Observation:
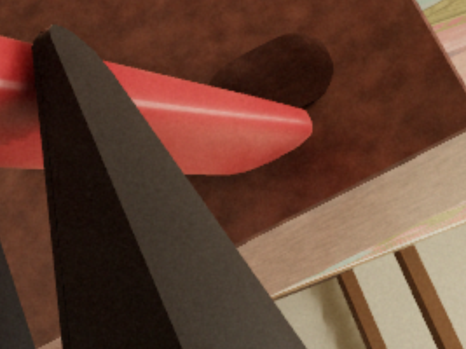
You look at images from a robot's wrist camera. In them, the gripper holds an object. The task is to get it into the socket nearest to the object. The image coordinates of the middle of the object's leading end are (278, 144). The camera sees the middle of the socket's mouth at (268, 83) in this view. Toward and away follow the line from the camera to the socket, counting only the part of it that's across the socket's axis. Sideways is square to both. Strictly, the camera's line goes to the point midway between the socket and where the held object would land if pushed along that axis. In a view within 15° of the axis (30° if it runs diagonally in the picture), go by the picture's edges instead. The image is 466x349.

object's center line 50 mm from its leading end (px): (86, 117)
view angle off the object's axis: 20°
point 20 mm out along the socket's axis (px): (220, 52)
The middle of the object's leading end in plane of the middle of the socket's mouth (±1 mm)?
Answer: no
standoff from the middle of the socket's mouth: 4.1 mm
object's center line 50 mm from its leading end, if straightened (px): (113, 64)
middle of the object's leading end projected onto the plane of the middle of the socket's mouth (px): (286, 148)
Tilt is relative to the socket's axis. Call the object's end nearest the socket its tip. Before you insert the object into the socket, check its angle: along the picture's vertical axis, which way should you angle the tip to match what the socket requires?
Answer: Down
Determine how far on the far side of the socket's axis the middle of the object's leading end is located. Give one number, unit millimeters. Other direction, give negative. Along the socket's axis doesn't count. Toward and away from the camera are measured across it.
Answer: -6.9
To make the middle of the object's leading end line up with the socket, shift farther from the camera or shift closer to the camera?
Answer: farther
